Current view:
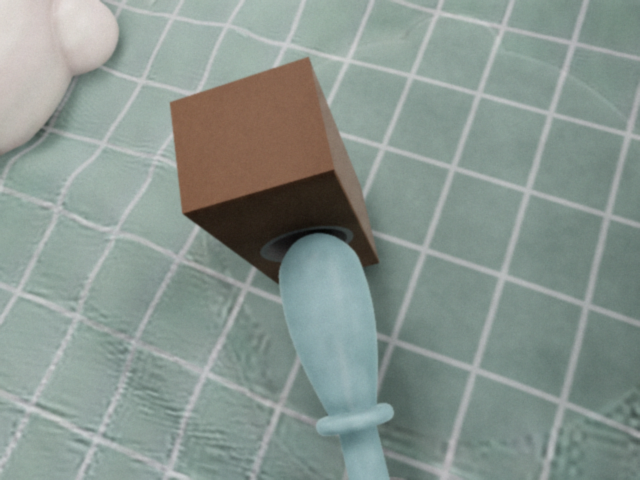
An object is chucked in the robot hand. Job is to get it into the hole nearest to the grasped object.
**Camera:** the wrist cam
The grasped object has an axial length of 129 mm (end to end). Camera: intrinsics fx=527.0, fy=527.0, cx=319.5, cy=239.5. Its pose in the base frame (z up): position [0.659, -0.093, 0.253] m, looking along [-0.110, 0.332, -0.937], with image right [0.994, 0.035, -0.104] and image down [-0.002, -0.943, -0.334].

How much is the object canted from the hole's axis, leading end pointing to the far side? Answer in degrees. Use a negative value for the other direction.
-6.1
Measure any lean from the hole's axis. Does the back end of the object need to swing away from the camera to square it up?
No
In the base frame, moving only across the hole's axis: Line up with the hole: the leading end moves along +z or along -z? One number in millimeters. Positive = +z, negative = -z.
-16.6
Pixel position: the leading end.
(311, 235)
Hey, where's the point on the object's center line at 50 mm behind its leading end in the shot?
(342, 370)
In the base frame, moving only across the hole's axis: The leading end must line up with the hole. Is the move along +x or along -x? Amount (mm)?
-x, 3.1 mm
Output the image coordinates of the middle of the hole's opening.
(307, 245)
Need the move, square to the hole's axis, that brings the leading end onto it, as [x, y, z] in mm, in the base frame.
[-3.1, -0.7, -16.6]
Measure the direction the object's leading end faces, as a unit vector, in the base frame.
[-0.25, 0.96, 0.11]
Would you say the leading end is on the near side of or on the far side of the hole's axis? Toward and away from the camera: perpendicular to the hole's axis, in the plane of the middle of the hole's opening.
Near side
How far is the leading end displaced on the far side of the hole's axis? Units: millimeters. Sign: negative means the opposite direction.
-16.8
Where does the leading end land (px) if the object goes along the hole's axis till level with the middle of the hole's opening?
(309, 228)
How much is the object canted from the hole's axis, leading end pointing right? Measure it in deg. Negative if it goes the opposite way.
-1.7
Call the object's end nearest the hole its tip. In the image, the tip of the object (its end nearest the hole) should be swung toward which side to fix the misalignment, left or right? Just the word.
right
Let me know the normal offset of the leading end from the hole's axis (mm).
16.9 mm
